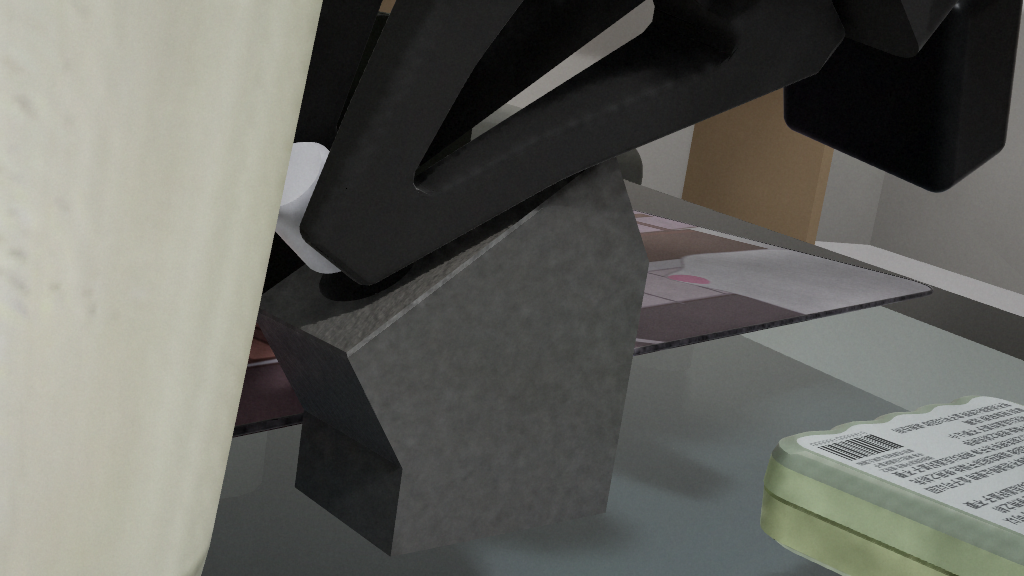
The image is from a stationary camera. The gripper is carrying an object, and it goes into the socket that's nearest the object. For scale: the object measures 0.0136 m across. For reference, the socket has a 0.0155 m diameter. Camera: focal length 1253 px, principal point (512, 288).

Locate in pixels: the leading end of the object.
(342, 234)
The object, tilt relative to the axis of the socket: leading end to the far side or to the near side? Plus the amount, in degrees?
Far side, 16°
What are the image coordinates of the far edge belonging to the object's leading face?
(326, 207)
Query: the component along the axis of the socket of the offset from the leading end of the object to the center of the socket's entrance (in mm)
8 mm
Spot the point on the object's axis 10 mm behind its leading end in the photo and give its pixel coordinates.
(304, 193)
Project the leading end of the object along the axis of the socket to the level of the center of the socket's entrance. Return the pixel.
(362, 277)
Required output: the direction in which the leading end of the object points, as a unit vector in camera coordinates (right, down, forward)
[0.42, 0.53, 0.74]
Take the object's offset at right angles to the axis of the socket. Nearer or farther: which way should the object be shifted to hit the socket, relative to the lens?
Farther
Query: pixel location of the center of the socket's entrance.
(367, 269)
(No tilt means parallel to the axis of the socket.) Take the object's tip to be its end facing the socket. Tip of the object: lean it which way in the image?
Left
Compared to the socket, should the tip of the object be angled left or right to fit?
Left.
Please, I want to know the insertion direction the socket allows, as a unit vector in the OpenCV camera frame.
[0.31, 0.79, 0.52]
